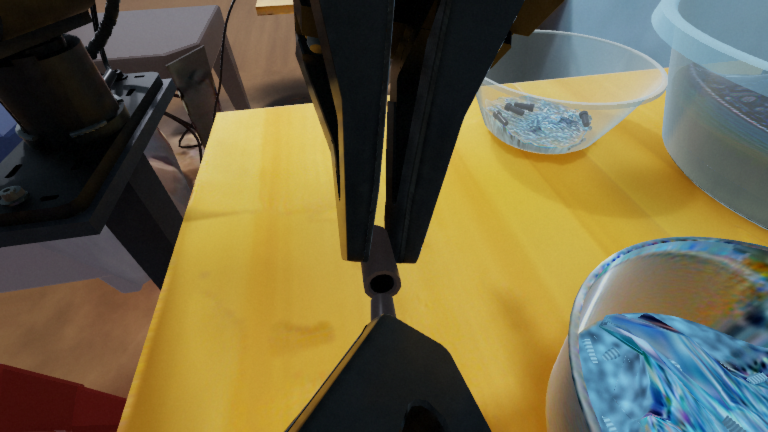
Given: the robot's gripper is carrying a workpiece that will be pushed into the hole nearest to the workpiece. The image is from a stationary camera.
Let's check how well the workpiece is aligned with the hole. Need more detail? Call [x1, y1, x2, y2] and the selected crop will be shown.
[320, 230, 420, 330]
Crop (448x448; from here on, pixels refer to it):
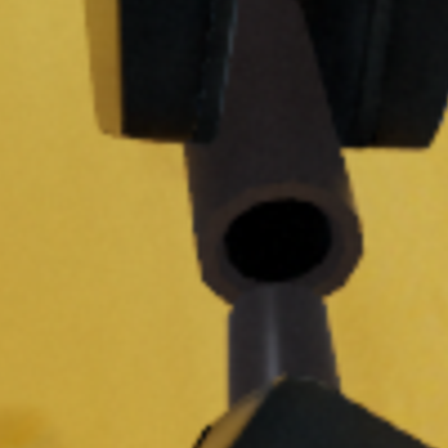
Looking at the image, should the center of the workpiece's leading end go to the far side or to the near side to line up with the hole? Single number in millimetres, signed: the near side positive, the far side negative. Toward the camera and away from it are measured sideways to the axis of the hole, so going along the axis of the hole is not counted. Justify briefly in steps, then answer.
Leading end at (277,316), hole at (281,248)
Gap along the axis ≈ 7.7 mm
Pushed straight in, it lands at (261,206)
Its miss has a component of 44.9 px to the near side
Scale that way ≈ 15.58 px/mm
Offset = 44.9 / 15.58 = 2.9 mm
Answer: -2.9
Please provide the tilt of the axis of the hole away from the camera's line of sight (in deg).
42
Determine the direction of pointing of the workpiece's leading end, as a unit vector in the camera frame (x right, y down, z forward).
[-0.08, -0.61, 0.79]
